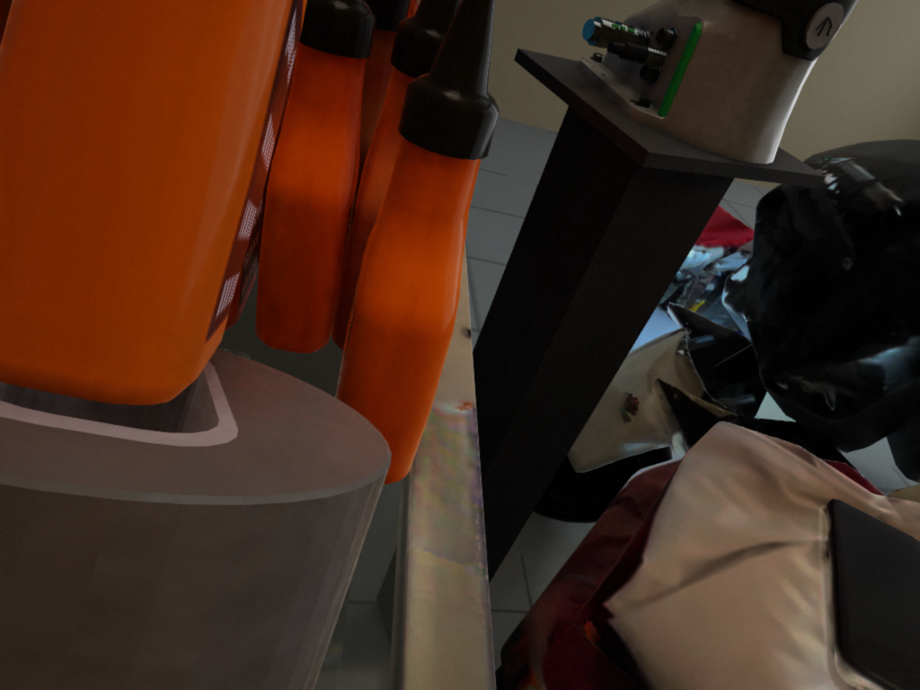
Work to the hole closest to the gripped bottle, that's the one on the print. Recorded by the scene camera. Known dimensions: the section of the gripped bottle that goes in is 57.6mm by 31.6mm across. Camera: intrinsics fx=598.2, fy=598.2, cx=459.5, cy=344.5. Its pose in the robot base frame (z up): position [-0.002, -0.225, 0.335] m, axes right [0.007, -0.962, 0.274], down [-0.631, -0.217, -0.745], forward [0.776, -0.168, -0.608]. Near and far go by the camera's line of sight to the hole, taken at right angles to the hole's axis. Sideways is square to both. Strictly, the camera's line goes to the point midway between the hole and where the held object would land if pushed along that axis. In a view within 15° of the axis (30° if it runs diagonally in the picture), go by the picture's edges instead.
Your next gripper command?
Swing the gripped bottle's rear end 3° right, pivoting on its leading end. Twist it 11° counterclockwise, as seen from its rear end. Move the gripped bottle 0.7 mm right. Then slide it straight in.
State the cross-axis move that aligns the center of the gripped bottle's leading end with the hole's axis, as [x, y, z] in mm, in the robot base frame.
[0.2, -0.6, -0.2]
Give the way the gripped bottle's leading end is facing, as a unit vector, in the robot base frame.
[-0.54, 0.05, -0.84]
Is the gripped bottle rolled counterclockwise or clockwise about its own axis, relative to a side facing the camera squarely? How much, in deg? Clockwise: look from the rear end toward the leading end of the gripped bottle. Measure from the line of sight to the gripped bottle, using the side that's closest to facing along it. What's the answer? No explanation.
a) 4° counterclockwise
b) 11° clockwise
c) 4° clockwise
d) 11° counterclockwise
b
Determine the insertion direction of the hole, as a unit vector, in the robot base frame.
[-0.56, 0.10, -0.82]
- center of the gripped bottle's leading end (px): (109, 357)
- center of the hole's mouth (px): (111, 368)
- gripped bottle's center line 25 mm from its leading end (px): (145, 213)
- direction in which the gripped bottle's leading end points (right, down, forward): [-0.28, 0.96, 0.08]
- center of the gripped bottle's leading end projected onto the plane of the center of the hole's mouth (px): (106, 367)
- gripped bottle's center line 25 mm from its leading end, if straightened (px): (153, 216)
